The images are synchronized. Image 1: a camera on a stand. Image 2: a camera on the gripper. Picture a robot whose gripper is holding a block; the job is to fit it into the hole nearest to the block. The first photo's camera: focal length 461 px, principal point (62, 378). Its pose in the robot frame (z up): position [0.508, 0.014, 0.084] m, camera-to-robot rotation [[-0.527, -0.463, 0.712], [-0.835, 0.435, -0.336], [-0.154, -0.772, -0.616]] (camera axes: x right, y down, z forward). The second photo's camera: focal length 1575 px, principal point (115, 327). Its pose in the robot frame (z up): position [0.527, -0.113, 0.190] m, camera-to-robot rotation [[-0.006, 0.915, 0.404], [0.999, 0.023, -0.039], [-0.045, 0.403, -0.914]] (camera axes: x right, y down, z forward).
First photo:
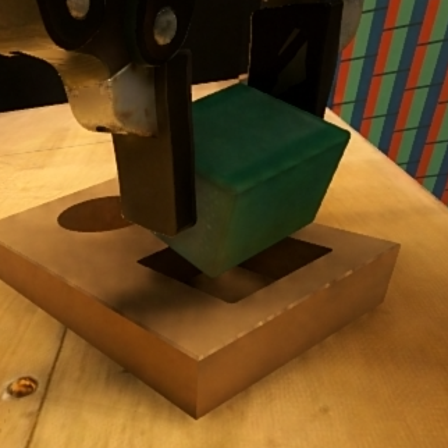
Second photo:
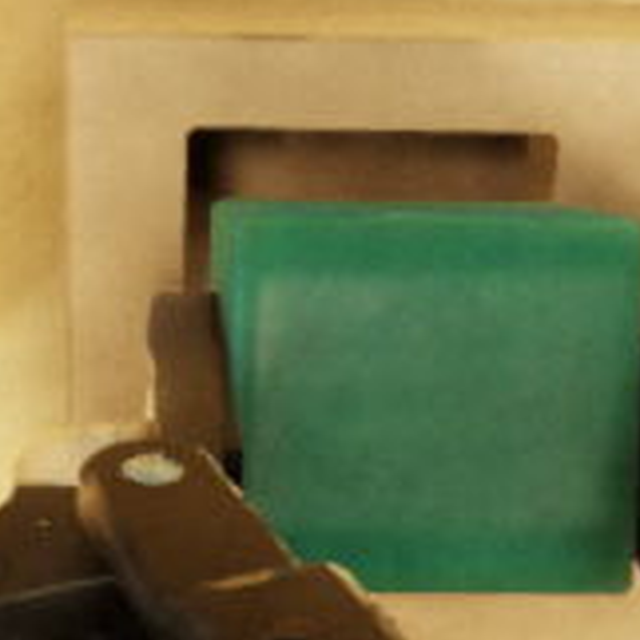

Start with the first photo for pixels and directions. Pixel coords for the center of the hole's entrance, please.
(229, 255)

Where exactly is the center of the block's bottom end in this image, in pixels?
(215, 218)

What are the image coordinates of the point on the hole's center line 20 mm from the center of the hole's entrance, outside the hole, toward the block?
(234, 188)

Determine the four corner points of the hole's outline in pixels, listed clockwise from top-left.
(134, 261), (228, 219), (335, 249), (232, 304)

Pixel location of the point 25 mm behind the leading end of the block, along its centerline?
(238, 132)

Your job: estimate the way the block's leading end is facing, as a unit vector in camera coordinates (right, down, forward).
[0.05, 0.57, 0.82]

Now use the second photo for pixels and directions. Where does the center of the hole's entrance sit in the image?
(360, 291)

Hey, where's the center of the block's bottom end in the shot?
(384, 366)

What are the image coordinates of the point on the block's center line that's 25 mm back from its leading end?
(436, 404)

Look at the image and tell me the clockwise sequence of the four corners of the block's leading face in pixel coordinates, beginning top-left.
(210, 198), (569, 201), (553, 528), (203, 527)

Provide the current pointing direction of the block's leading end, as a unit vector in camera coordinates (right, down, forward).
[-0.03, -0.12, 0.99]

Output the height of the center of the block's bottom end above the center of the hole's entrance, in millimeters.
11.1 mm

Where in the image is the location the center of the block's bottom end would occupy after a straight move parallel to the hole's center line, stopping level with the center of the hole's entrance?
(374, 326)

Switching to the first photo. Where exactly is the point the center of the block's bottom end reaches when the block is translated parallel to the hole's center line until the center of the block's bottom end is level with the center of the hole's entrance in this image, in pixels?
(214, 254)

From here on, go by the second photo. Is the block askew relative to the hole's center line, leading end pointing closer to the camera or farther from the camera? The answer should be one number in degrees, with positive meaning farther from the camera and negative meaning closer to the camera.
15

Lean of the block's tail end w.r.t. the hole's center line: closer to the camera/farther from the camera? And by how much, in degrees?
closer, 15°

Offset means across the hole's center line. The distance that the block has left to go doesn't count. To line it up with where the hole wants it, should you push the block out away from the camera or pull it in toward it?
Pull in

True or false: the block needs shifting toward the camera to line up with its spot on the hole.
True

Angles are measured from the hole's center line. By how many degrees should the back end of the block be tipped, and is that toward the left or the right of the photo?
9°, toward the left.

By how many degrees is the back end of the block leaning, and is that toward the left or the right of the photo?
9°, toward the right.

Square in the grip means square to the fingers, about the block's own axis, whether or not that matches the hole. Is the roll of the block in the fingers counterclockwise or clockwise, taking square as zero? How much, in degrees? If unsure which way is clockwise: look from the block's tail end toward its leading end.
clockwise, 1°

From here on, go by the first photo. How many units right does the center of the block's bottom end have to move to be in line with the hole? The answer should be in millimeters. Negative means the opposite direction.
4.6

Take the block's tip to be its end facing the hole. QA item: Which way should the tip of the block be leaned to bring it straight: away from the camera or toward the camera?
The tip should be leaned 14° toward the camera.
